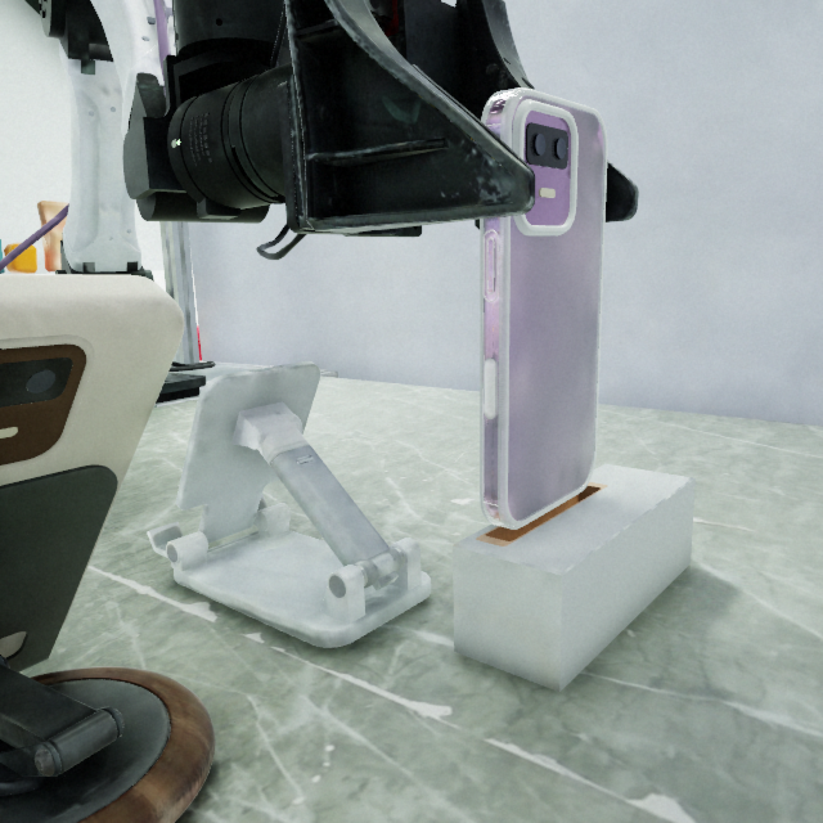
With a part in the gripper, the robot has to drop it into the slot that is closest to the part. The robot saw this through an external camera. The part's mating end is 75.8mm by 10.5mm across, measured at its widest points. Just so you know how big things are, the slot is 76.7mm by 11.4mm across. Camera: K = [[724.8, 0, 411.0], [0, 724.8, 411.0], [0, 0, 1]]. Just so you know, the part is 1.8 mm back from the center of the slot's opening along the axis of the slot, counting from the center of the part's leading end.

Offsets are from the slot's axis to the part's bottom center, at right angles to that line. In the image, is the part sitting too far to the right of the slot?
No

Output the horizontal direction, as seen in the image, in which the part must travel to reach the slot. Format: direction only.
right

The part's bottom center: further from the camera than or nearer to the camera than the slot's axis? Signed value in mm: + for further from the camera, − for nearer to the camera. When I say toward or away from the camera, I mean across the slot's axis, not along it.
-3.1

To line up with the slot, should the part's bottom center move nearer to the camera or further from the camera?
further

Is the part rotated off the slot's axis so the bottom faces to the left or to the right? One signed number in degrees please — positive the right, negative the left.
0

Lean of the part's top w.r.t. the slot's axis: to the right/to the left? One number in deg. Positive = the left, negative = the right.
0

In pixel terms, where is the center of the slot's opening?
(548, 509)

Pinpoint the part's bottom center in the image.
(542, 507)

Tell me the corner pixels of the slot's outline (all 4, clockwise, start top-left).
(483, 535), (578, 483), (602, 488), (510, 542)

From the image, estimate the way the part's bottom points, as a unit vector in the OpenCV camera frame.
[0.02, 0.98, 0.22]

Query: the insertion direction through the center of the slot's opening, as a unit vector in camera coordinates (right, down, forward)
[0.02, 0.98, 0.20]

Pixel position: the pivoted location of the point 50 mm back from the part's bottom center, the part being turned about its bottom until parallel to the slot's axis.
(544, 383)

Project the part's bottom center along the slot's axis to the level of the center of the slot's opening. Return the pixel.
(542, 511)

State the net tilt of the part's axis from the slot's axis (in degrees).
1°
